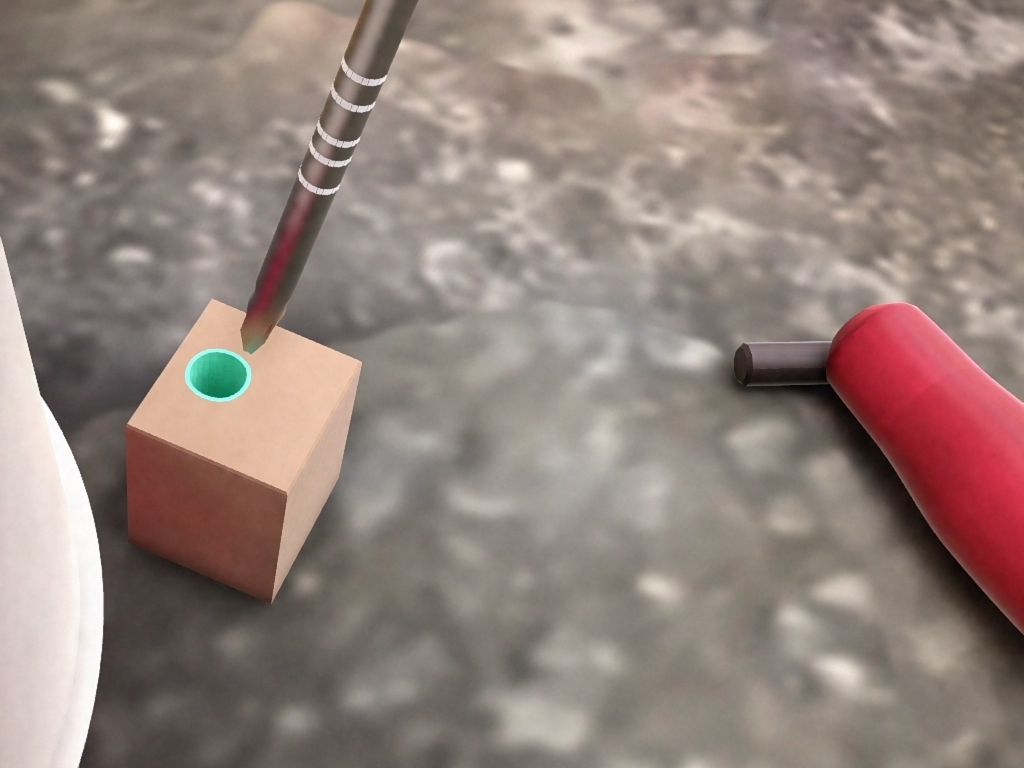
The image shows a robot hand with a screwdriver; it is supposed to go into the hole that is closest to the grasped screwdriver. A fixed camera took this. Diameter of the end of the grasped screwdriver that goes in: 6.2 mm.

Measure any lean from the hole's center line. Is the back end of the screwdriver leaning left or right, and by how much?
Right, 10.2°
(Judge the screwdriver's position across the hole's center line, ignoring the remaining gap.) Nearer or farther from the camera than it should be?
nearer
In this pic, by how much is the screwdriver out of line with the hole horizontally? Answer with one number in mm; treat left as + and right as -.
-4.7 mm
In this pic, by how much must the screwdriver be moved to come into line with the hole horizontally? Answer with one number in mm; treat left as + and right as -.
+4.7 mm
